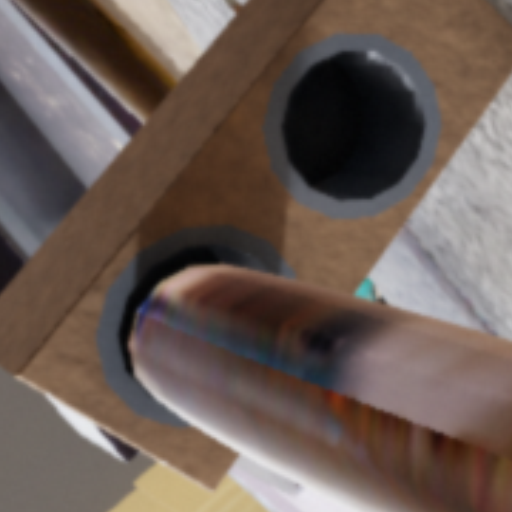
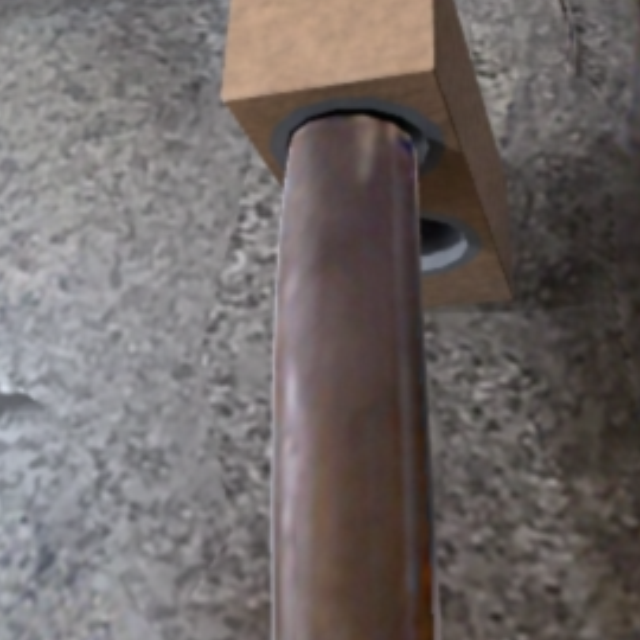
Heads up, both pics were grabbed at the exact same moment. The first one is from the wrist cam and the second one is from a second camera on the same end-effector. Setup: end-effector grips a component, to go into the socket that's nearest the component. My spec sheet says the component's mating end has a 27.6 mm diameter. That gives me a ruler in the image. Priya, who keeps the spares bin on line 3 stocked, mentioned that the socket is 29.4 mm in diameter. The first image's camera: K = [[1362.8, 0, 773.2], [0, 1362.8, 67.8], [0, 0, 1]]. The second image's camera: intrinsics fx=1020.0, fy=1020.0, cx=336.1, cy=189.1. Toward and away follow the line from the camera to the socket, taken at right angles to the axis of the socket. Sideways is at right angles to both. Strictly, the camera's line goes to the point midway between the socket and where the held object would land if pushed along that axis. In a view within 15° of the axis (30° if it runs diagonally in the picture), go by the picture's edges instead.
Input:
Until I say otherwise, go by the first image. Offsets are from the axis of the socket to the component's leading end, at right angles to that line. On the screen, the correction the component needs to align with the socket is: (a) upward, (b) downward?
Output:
(a) upward
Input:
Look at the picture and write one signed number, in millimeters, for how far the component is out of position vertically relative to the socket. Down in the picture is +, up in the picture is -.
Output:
+2 mm
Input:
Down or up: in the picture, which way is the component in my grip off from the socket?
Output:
down
